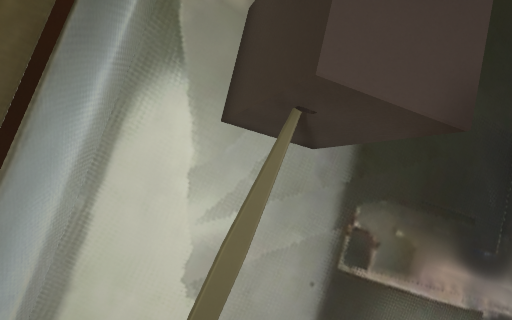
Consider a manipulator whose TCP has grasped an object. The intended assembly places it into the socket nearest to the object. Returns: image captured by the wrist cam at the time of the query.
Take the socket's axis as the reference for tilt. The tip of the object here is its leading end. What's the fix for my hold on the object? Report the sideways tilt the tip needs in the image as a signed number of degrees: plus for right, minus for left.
-11.2°
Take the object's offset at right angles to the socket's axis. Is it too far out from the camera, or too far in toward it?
Too far in toward the camera, 2 mm.
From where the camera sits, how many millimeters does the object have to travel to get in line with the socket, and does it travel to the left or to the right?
2 mm, to the right
